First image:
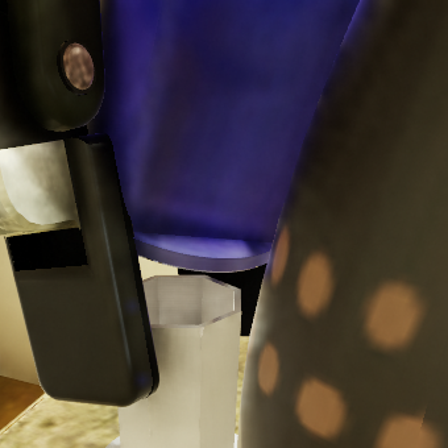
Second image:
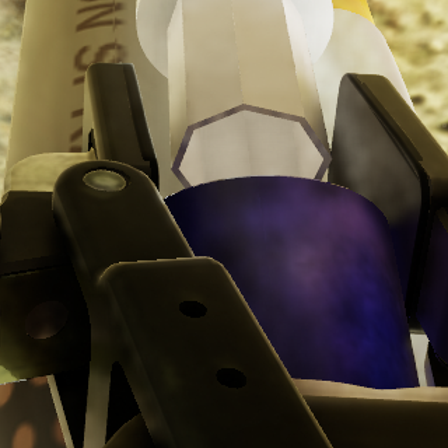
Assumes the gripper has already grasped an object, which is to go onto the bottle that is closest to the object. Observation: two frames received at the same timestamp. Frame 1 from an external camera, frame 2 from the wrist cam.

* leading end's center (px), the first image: (178, 215)
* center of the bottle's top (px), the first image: (177, 299)
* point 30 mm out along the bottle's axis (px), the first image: (175, 105)
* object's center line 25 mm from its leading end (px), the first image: (221, 38)
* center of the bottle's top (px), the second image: (249, 164)
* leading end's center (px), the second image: (257, 238)
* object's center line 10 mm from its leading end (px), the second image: (265, 307)
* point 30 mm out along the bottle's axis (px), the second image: (269, 329)
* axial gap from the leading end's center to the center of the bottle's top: 14.4 mm
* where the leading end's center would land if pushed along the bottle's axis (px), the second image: (248, 166)
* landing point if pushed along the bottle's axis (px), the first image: (178, 300)
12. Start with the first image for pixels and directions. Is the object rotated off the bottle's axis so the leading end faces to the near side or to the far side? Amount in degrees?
far side, 7°
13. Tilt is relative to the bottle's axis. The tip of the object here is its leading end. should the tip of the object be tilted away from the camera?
no
